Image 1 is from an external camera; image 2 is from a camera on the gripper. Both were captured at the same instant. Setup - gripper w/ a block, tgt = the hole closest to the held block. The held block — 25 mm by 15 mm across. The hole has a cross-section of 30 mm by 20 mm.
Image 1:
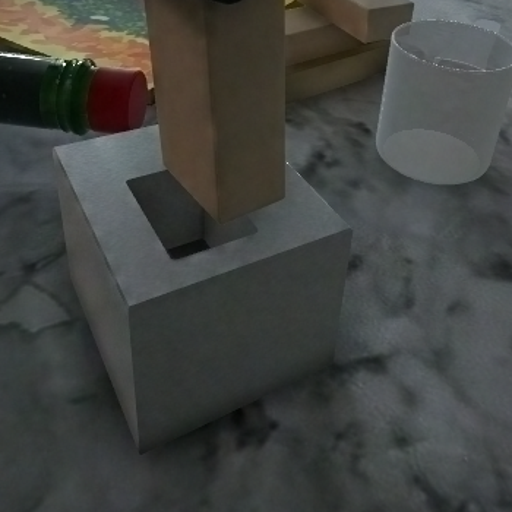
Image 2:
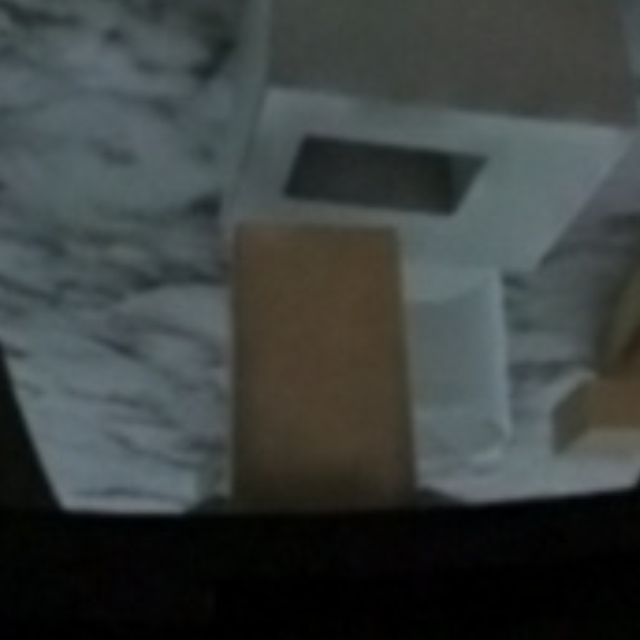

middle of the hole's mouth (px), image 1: (189, 205)
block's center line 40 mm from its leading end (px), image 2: (318, 487)

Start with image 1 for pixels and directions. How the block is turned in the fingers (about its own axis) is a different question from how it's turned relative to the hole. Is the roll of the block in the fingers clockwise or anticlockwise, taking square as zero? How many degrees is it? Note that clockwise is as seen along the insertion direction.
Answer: clockwise, 7°
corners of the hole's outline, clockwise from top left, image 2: (304, 134), (489, 156), (452, 216), (281, 197)
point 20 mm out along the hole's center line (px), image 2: (383, 288)
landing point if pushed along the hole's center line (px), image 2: (314, 179)
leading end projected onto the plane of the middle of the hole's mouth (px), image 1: (221, 229)
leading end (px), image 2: (312, 246)

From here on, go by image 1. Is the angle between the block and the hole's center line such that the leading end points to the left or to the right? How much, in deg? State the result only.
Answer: right, 4°

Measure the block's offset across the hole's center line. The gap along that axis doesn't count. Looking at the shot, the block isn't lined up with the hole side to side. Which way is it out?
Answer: Right

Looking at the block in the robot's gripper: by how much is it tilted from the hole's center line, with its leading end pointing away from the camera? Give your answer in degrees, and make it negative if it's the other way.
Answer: -1
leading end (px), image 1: (221, 182)
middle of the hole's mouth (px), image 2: (382, 178)

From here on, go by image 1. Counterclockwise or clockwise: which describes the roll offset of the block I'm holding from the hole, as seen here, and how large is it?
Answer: Counterclockwise, 5°.
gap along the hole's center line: 13 mm
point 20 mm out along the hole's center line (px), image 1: (188, 129)
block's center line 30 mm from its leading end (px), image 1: (213, 46)

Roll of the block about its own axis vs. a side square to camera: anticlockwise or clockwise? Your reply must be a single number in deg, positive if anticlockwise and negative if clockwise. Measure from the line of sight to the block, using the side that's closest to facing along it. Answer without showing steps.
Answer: 28

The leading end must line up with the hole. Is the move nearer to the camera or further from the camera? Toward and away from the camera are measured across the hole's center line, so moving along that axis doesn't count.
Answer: further

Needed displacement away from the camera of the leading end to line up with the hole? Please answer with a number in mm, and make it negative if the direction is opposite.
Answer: 9

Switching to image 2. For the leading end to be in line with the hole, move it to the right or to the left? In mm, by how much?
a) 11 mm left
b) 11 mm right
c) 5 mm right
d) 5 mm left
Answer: b
